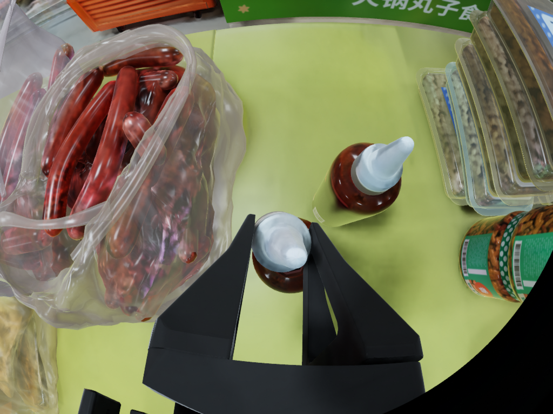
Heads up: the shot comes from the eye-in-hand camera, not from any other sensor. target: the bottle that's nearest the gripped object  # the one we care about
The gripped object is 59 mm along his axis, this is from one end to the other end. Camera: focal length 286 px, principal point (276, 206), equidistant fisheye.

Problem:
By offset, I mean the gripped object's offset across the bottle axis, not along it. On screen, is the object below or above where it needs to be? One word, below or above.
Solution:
above
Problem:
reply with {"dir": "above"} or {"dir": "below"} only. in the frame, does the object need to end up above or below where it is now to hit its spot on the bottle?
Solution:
{"dir": "below"}
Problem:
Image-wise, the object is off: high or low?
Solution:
High
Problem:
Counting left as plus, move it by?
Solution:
-6.2 mm
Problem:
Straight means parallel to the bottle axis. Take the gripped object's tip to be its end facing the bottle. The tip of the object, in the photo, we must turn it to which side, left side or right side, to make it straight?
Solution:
right
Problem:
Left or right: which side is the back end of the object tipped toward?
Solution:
Right
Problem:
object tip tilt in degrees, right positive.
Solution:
-9
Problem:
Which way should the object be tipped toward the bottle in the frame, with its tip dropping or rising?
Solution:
dropping
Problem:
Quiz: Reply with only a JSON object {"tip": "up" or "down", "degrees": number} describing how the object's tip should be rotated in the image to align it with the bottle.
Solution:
{"tip": "down", "degrees": 9}
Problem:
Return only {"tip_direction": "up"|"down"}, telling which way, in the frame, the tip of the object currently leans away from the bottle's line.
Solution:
{"tip_direction": "up"}
